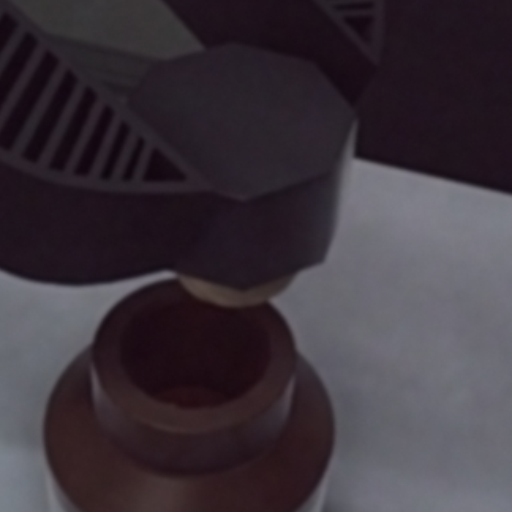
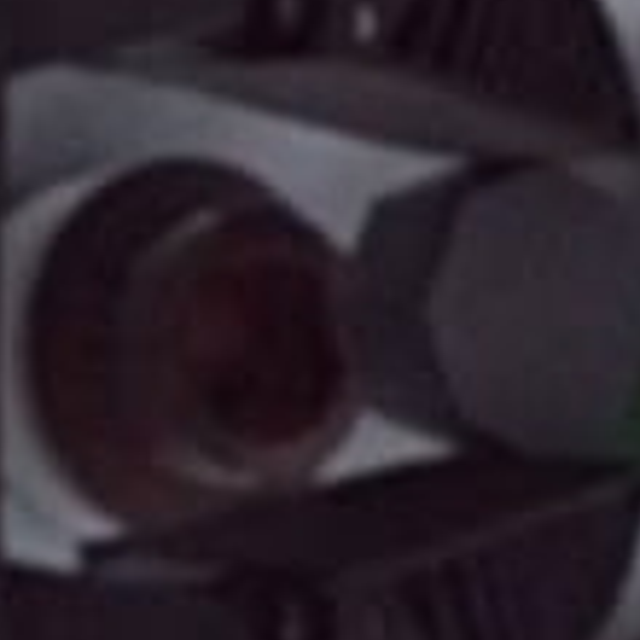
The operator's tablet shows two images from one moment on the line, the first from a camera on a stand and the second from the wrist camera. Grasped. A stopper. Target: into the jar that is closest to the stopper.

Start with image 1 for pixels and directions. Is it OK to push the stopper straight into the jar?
Not yet. Swing the stopper's back end 3° to the right and 3° further from the camera, pivoting on its leading end. Shift the stopper 5.6 mm to the left and 0.8 mm further from the camera. Then guide it straight in.
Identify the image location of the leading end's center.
(236, 259)
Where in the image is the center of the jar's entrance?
(195, 347)
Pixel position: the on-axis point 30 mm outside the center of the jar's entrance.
(201, 217)
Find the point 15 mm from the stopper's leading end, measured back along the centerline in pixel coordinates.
(237, 189)
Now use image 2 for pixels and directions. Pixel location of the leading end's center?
(396, 308)
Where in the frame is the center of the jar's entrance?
(269, 343)
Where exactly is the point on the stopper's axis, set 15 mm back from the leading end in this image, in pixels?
(470, 308)
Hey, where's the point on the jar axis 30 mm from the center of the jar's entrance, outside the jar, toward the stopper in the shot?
(399, 329)
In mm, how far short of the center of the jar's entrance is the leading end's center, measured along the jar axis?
22.5 mm
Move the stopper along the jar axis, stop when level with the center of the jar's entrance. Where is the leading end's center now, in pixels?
(300, 319)
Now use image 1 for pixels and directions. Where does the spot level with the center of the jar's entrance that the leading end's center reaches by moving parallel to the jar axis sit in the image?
(228, 353)
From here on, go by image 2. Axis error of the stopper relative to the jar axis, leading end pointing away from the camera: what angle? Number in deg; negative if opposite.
1
